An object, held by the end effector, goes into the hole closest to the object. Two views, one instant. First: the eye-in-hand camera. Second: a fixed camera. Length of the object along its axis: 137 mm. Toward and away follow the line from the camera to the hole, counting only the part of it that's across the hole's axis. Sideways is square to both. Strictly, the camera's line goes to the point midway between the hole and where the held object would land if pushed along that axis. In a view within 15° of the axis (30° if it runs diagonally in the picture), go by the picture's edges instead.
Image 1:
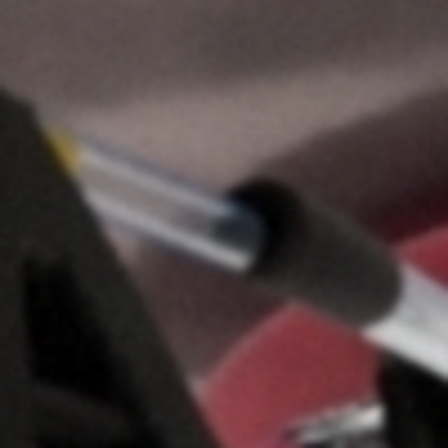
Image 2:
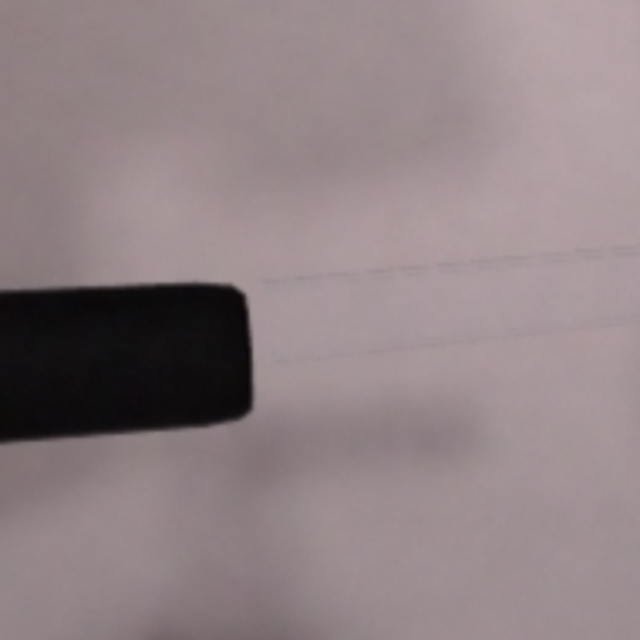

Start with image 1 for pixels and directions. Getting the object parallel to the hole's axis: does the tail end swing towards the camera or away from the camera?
away

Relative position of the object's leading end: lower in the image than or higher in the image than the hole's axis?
lower

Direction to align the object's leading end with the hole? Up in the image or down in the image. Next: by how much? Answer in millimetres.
up, 1.9 mm

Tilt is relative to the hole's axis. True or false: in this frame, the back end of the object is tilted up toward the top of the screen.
False

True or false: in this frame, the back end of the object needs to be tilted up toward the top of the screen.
True
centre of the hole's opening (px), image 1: (252, 223)
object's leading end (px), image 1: (236, 237)
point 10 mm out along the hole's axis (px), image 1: (200, 191)
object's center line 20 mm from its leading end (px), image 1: (125, 192)
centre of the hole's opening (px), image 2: (246, 352)
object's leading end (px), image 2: (264, 323)
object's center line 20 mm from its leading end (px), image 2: (556, 292)
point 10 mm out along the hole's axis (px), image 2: (397, 345)
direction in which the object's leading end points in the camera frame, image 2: [-0.94, 0.11, -0.31]
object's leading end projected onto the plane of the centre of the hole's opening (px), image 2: (245, 323)
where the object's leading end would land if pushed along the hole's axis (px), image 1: (242, 241)
